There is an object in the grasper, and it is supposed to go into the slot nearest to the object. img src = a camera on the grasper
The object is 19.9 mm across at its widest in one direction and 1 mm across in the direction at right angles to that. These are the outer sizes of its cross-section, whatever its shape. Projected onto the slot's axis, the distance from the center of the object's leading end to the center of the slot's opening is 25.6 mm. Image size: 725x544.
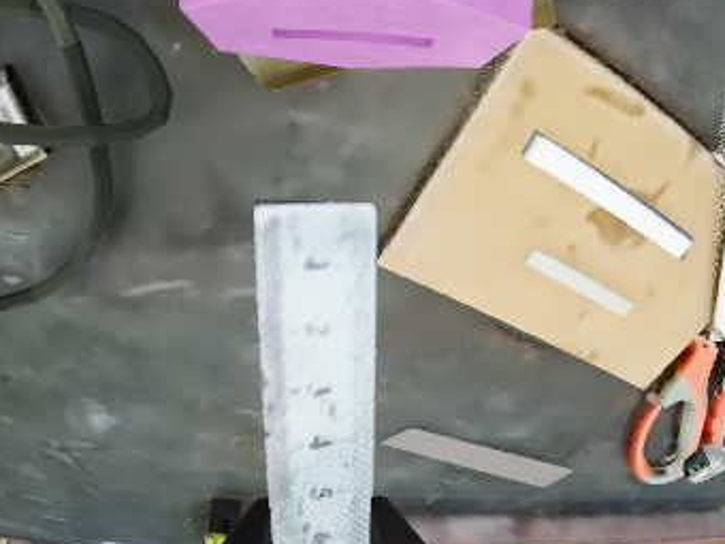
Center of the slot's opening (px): (353,36)
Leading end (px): (317,197)
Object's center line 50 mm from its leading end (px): (321,489)
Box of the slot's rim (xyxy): [269, 28, 437, 48]
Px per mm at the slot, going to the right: 6.6
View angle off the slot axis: 75.7°
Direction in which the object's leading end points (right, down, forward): [0.00, -0.95, -0.31]
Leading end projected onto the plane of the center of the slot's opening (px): (326,35)
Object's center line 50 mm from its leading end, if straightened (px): (303,488)
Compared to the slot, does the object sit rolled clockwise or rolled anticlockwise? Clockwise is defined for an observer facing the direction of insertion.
Clockwise
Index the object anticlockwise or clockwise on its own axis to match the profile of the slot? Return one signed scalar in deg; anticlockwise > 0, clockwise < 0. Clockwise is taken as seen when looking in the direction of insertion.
15.9
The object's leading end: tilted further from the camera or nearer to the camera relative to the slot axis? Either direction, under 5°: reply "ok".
ok
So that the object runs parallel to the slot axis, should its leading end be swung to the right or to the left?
Right
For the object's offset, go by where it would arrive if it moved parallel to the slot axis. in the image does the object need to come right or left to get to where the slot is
right
